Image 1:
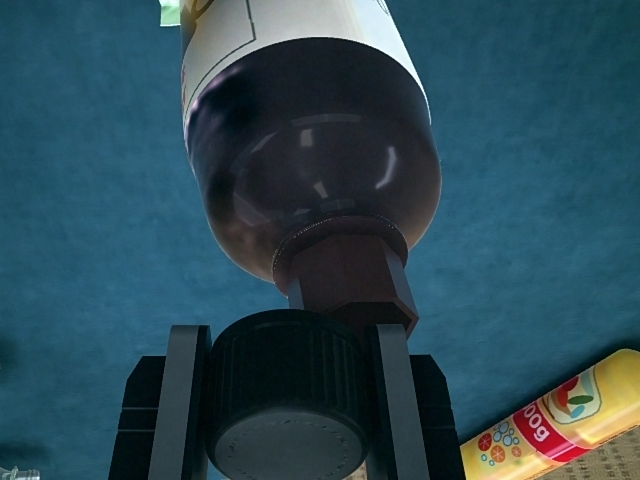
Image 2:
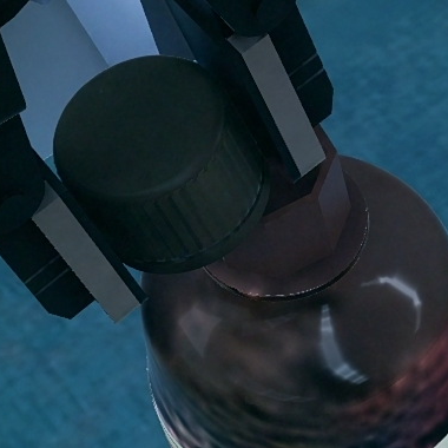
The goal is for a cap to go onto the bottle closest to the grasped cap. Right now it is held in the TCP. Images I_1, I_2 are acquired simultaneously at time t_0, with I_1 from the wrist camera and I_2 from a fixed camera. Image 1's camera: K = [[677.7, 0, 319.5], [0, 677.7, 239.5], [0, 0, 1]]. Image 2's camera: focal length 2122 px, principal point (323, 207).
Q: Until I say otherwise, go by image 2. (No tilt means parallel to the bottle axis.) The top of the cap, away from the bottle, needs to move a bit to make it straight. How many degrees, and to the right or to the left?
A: 8° to the right
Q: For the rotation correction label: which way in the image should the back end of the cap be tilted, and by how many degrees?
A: Right, 8°
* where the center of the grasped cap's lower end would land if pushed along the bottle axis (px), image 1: (284, 341)
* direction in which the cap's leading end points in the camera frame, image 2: [0.30, 0.55, 0.78]
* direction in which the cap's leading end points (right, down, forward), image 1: [-0.05, -0.68, 0.73]
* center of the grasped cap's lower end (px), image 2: (182, 196)
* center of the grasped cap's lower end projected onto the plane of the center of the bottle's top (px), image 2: (187, 211)
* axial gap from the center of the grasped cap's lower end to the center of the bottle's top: 4.4 mm
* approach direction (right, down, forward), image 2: [0.16, 0.57, 0.81]
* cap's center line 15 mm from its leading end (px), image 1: (288, 430)
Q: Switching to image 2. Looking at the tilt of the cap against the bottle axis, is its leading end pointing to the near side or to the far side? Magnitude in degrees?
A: near side, 3 degrees
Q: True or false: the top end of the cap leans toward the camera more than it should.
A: False
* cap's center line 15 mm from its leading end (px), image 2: (148, 142)
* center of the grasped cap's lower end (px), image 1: (287, 361)
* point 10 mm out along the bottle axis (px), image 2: (249, 125)
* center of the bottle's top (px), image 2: (261, 161)
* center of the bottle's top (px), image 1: (358, 333)
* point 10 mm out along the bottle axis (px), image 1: (368, 377)
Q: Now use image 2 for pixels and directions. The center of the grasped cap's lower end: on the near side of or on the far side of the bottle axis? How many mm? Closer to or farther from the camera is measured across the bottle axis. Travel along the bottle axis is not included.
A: near side, 4.9 mm
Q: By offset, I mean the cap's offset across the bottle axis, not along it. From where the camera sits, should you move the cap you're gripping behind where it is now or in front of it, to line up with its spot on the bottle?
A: Behind
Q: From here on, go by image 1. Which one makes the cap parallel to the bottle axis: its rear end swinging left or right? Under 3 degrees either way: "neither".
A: right
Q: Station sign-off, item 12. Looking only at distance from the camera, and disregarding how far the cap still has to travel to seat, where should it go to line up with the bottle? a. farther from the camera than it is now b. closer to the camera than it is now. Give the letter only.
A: a
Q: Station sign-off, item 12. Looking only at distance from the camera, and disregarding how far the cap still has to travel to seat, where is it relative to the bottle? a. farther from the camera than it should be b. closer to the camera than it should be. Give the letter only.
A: b
